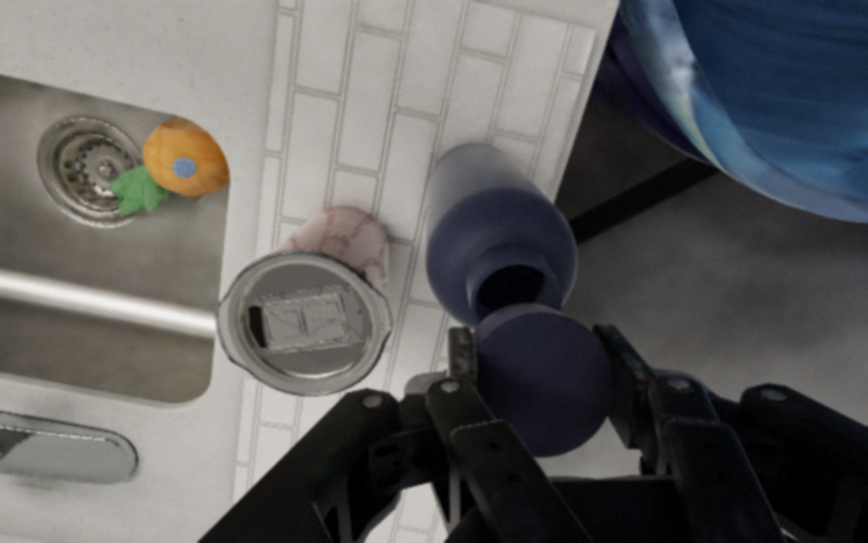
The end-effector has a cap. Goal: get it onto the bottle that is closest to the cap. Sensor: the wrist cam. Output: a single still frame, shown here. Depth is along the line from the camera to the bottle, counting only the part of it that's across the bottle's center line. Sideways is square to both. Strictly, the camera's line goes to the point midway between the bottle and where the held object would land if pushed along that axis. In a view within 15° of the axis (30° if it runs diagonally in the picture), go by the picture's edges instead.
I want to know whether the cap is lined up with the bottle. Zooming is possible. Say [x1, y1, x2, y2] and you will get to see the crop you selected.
[410, 200, 720, 510]
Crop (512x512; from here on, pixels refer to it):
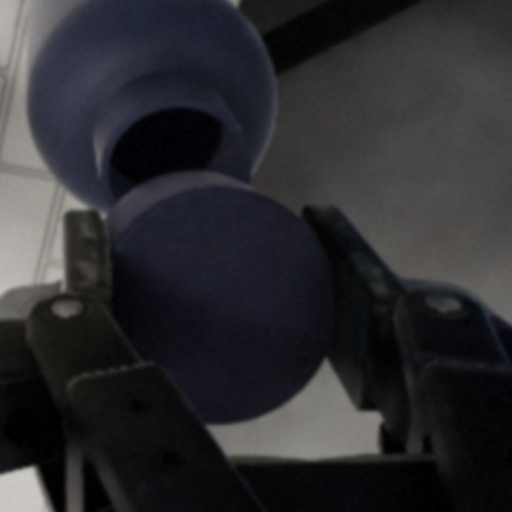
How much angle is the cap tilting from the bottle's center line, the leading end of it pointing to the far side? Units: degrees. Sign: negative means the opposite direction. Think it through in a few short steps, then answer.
If it were straight, the cap would be seen about 33° from end-on
It's seen about 16° from end-on
Its rear end leans 33 - 16 = 17° to the near side, so its leading end points to the far side
Answer: 17
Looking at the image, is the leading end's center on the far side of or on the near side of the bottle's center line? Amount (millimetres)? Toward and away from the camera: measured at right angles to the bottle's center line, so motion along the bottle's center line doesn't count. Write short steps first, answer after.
Leading end at [191, 272], bottle at [175, 170]
Gap along the axis ≈ 34.2 mm
Pushed straight on, it lands at [166, 198]
Its miss has a component of 23.1 px to the far side
Scale that way ≈ 3.73 px/mm
Offset = 23.1 / 3.73 = 6.2 mm
Answer: 6.2 mm to the far side
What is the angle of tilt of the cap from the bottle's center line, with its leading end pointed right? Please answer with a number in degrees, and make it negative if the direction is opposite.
-6
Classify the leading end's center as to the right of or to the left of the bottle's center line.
left
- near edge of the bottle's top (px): [152, 103]
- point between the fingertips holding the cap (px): [196, 248]
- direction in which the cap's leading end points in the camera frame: [0.00, -0.05, 1.00]
